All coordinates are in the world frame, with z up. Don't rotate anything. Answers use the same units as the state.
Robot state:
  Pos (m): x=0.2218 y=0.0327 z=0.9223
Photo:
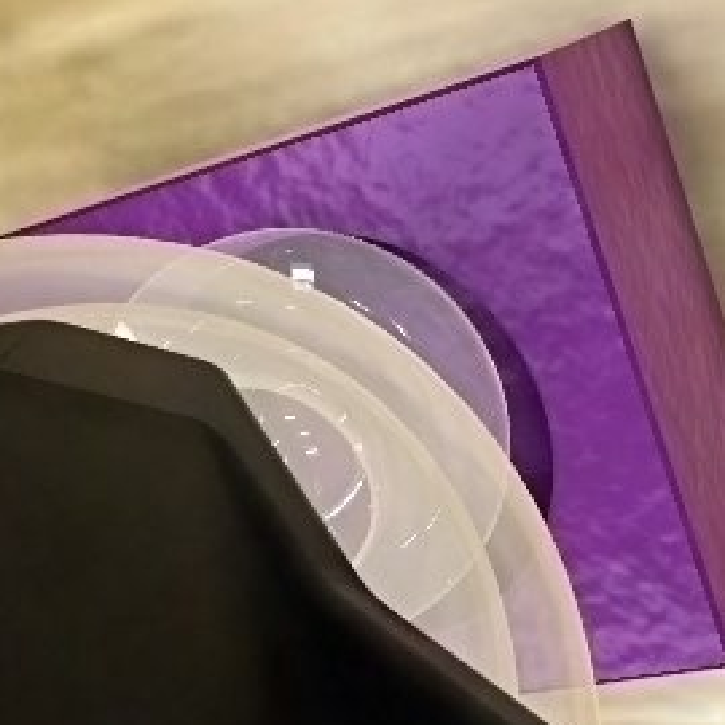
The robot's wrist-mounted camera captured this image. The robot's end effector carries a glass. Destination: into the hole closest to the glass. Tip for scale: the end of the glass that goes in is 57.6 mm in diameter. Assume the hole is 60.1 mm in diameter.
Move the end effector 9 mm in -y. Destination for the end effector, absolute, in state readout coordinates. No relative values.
x=0.2218 y=0.0237 z=0.9223
